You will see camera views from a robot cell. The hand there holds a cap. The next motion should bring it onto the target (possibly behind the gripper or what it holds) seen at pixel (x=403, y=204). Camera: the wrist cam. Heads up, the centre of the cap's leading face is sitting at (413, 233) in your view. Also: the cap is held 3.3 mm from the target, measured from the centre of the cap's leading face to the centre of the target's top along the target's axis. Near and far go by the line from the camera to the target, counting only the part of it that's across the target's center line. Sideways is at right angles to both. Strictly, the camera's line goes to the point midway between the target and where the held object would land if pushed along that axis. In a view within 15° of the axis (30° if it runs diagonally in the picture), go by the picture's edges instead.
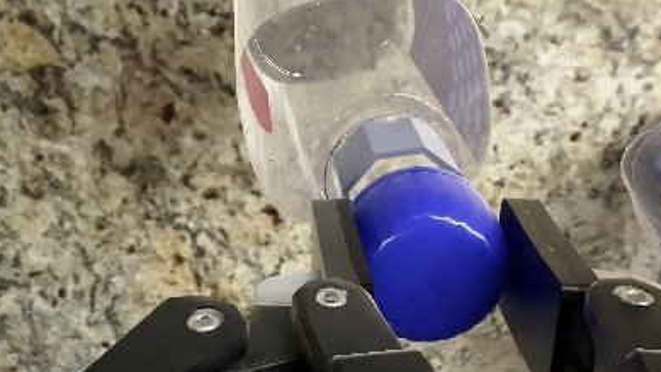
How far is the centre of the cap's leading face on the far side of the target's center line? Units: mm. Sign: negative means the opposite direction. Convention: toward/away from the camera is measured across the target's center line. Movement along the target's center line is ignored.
+5.2
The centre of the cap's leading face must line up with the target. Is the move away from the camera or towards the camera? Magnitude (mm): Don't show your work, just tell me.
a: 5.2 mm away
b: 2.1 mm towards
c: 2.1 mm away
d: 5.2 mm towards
d
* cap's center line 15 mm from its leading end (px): (427, 269)
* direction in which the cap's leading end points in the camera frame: [-0.02, -0.40, 0.92]
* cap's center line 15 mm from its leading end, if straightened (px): (428, 271)
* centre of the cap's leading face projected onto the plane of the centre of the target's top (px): (410, 225)
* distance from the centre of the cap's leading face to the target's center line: 5.2 mm
